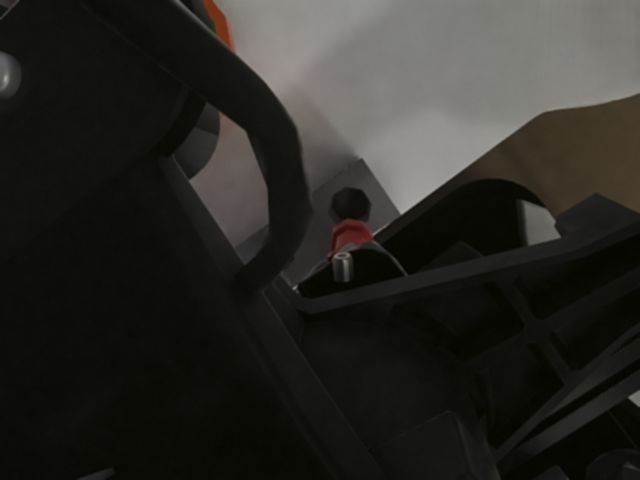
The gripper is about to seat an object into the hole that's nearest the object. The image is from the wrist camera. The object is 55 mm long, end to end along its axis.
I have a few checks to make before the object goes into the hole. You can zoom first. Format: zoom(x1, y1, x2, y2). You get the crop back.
zoom(260, 170, 420, 330)
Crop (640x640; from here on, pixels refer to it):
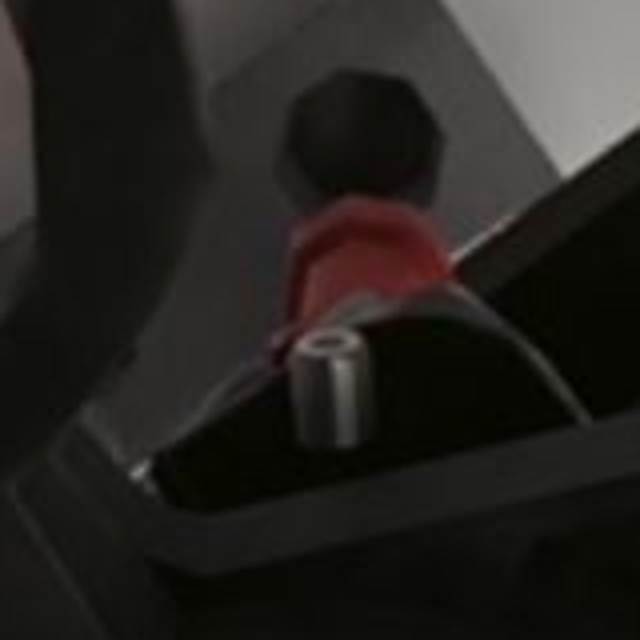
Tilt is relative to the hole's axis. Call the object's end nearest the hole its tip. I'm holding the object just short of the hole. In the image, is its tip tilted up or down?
Up
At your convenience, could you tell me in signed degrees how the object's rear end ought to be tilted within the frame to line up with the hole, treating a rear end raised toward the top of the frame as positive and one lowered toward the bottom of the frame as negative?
+11°
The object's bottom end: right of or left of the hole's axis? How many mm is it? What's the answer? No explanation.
right, 1 mm
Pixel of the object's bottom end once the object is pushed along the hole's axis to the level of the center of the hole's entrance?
[368, 248]
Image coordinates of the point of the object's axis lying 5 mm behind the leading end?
[366, 285]
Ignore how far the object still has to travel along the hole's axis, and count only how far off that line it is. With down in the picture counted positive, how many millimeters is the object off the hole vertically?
12 mm
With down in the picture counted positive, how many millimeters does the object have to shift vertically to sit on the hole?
-12 mm
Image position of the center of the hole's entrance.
[359, 155]
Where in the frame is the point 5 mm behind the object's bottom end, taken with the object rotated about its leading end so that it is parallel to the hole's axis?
[367, 278]
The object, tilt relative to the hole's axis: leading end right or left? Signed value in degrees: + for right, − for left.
1
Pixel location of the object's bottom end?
[367, 271]
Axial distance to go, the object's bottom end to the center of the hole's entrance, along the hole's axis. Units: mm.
Can't tell exactly when looking along the axis: roughly 0 to 26 mm. A look from the side would help.
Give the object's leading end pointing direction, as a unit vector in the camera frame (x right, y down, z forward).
[0.09, -0.33, 0.94]
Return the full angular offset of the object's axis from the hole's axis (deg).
11 degrees
